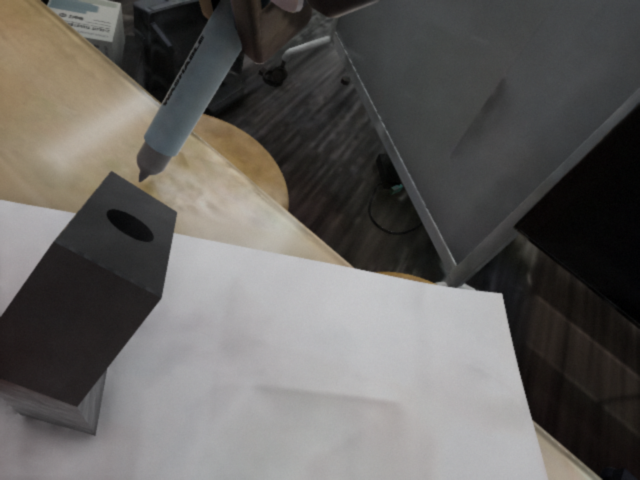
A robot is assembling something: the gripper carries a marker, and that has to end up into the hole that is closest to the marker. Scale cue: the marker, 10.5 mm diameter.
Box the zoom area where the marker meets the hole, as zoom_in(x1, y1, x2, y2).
zoom_in(30, 50, 250, 270)
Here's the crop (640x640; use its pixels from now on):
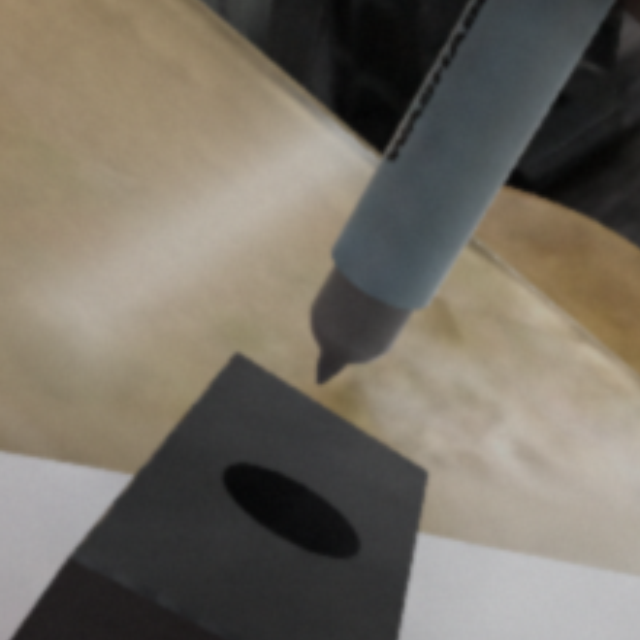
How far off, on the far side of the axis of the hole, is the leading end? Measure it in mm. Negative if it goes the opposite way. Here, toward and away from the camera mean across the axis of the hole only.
3.9
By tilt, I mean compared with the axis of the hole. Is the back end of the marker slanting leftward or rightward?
It slants leftward.
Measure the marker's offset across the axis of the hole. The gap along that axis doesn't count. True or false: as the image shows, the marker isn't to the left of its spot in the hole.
False
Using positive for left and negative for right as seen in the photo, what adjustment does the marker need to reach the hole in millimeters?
-5.4 mm
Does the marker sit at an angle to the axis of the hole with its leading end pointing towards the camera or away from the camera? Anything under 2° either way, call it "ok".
Away
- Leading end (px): (319, 382)
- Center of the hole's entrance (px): (293, 510)
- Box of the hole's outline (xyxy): [222, 463, 359, 557]
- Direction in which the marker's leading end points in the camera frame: [-0.61, 0.68, 0.42]
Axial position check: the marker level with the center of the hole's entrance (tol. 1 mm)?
No
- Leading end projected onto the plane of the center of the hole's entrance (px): (255, 470)
